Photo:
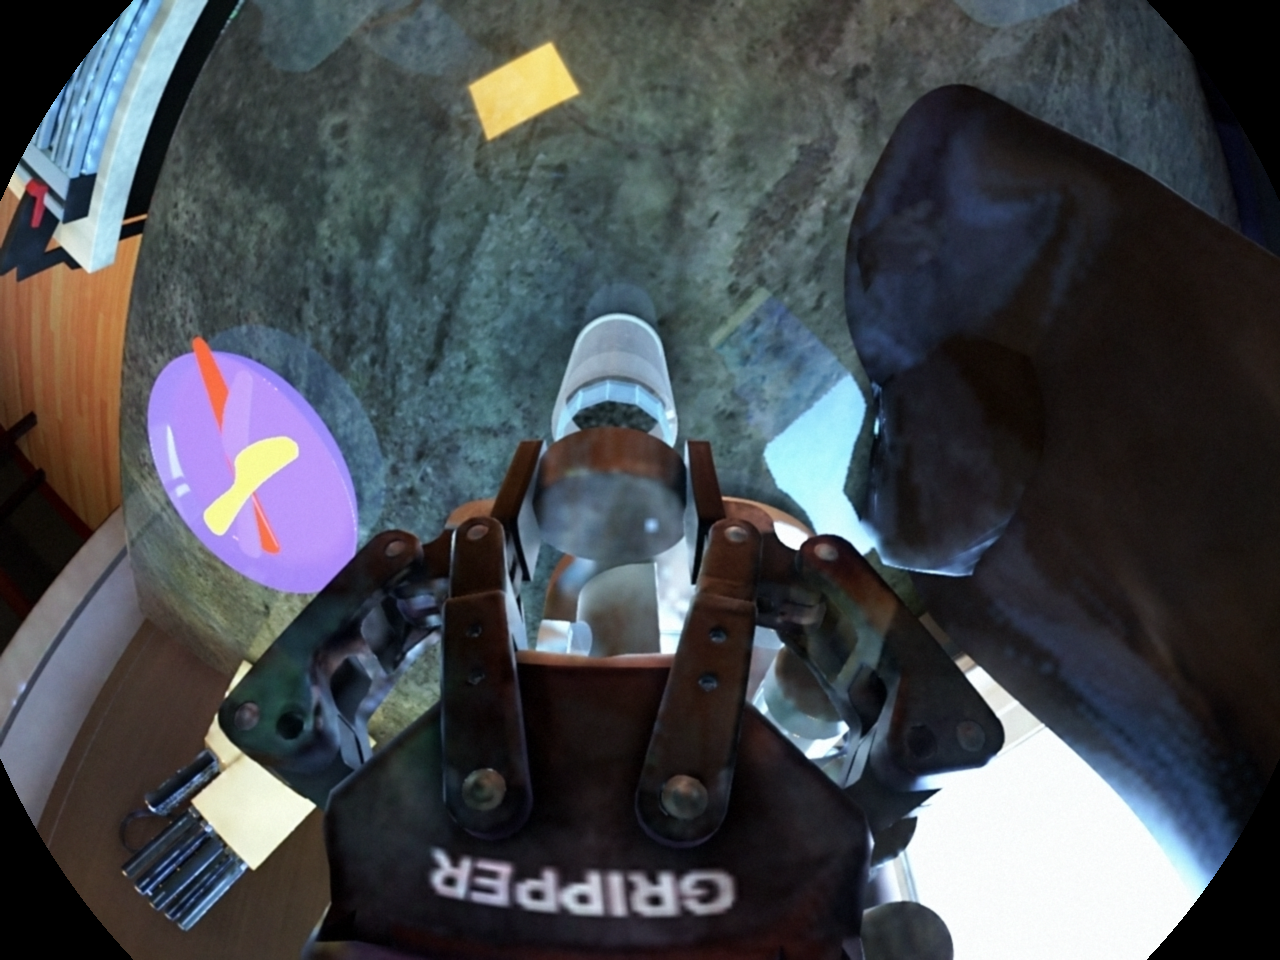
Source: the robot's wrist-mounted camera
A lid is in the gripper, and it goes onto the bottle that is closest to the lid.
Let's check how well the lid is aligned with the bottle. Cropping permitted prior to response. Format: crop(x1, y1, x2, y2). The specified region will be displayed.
crop(490, 340, 730, 580)
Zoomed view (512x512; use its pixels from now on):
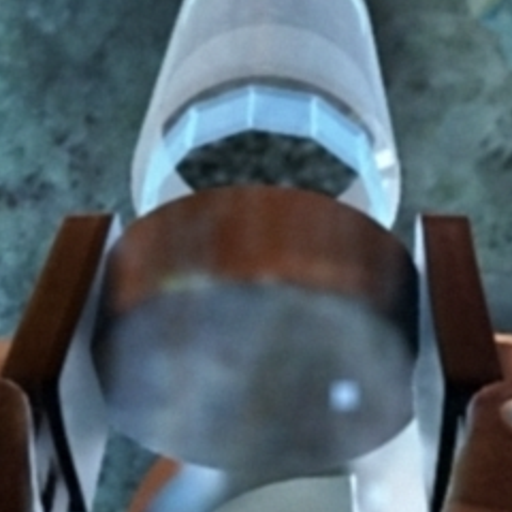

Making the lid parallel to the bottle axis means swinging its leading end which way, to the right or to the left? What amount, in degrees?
Left, 0.3°

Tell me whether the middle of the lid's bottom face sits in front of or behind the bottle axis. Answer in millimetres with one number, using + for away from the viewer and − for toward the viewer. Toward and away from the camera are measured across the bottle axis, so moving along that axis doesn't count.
0.4

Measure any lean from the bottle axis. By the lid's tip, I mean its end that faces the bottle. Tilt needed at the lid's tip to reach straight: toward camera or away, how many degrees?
Away, 17.2°

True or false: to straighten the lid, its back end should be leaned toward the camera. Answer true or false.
true
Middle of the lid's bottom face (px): [260, 296]
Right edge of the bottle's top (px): [388, 241]
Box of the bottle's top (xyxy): [137, 120, 388, 337]
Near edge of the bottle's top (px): [268, 119]
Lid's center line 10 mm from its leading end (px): [257, 357]
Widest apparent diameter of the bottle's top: 251 px
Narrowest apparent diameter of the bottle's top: 216 px

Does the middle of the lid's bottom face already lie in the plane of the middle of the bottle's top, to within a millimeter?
No
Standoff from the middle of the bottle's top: 15.3 mm
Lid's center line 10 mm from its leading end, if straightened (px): [258, 341]
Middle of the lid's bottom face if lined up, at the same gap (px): [260, 293]
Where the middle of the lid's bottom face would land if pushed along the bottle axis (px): [263, 237]
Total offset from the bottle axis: 0.4 mm
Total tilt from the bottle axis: 17.2°
